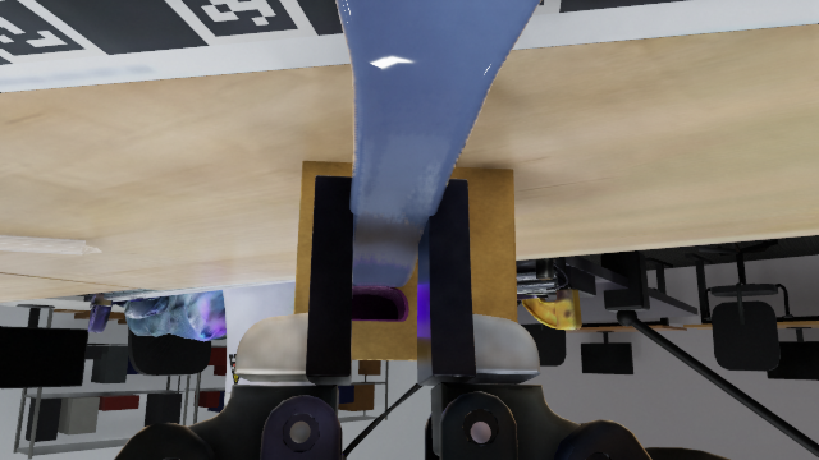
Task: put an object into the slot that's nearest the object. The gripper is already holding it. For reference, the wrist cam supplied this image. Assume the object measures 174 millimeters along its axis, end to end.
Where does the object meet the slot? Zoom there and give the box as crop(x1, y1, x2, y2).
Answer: crop(270, 180, 440, 350)
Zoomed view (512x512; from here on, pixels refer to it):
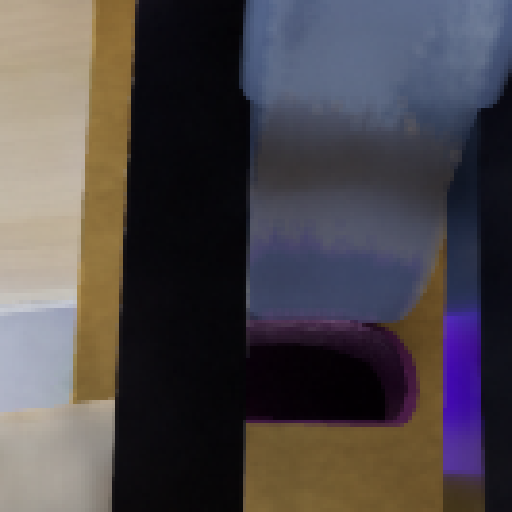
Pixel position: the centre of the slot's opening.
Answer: (287, 365)
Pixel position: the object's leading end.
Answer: (319, 307)
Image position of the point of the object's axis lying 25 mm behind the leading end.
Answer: (331, 244)
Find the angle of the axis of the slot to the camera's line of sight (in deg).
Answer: 5
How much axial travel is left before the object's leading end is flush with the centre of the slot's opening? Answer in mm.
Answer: Unclear when looking along the axis: probably 0 to 9 mm. A look from the side would help.
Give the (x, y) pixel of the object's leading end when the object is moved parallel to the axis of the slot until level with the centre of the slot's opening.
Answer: (318, 309)
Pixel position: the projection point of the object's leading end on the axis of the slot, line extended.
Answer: (287, 363)
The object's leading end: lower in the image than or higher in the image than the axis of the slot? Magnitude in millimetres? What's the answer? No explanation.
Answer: 5.7 mm higher
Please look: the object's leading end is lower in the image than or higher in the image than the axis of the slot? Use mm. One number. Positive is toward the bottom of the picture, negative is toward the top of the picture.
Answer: -5.7
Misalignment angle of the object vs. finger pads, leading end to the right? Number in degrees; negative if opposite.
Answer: -1
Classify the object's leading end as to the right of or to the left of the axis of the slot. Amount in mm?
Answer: 3.0 mm right
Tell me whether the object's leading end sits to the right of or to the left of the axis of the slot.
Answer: Right
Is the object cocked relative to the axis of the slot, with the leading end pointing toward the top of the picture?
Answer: No
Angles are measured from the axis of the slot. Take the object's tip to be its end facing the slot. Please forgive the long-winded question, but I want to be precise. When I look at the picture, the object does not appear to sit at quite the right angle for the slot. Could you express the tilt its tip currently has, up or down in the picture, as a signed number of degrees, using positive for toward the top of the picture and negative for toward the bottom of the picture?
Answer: -5°
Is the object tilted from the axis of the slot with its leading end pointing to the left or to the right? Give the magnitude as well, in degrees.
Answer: 1 deg left
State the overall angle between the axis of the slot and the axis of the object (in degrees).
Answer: 6
